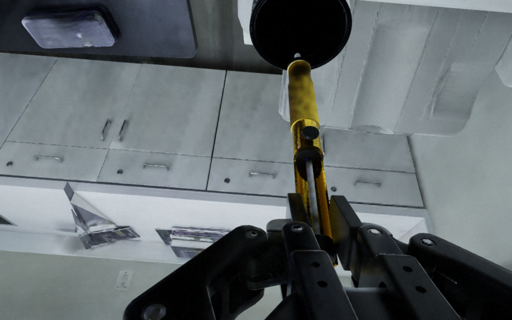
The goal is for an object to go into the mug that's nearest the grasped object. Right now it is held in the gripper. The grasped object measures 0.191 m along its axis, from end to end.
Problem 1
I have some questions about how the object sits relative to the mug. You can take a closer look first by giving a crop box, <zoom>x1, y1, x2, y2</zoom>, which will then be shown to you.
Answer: <zoom>200, 0, 380, 180</zoom>
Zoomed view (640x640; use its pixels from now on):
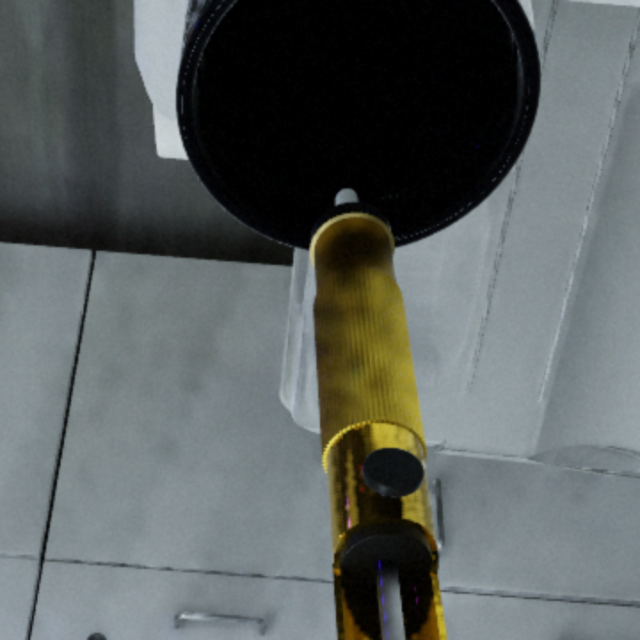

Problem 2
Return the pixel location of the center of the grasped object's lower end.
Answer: (346, 197)

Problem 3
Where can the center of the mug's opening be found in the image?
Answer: (353, 115)

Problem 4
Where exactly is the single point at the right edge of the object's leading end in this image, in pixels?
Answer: (357, 196)

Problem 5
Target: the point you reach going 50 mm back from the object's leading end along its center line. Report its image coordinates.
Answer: (359, 317)

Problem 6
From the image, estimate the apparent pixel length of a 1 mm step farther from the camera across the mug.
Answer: 3.7

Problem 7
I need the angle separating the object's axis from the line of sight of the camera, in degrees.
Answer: 30°

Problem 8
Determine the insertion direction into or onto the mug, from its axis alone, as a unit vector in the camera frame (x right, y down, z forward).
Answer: [0.08, -0.83, 0.55]

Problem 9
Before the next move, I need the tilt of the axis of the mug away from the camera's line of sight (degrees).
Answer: 34°

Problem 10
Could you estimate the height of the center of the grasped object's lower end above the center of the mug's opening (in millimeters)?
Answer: 10.3 mm

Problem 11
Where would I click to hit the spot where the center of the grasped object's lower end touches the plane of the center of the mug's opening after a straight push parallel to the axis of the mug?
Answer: (346, 171)

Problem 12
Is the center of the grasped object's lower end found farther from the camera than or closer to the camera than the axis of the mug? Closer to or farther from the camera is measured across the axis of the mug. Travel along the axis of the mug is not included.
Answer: farther

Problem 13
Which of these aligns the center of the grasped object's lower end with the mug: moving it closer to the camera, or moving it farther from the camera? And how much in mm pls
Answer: closer, 15.9 mm

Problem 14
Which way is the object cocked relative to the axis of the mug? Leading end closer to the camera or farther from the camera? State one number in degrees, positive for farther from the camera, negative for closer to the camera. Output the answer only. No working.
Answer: 7

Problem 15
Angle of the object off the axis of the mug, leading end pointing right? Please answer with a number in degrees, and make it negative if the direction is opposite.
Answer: -3
